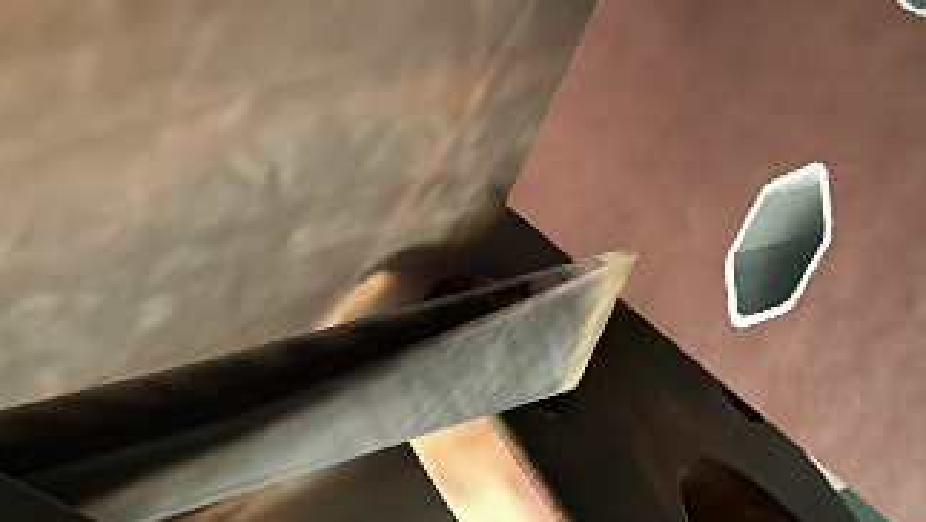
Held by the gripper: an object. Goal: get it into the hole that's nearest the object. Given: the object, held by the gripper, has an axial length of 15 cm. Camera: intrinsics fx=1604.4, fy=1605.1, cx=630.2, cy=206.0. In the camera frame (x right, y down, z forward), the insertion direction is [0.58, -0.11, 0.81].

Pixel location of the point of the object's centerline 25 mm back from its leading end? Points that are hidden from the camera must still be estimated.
(418, 371)

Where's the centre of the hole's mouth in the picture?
(777, 247)

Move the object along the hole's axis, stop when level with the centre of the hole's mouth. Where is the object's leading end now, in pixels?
(748, 276)

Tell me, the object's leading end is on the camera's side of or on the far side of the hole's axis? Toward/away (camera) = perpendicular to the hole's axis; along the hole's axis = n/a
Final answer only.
far side

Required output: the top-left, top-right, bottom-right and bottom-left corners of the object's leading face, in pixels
(629, 243), (640, 252), (575, 391), (565, 382)

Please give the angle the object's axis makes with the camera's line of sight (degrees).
39

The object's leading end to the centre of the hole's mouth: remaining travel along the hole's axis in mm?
26.9 mm

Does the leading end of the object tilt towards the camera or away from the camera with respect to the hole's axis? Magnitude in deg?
1 degree towards

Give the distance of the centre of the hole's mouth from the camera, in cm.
17.3 cm

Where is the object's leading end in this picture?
(602, 319)
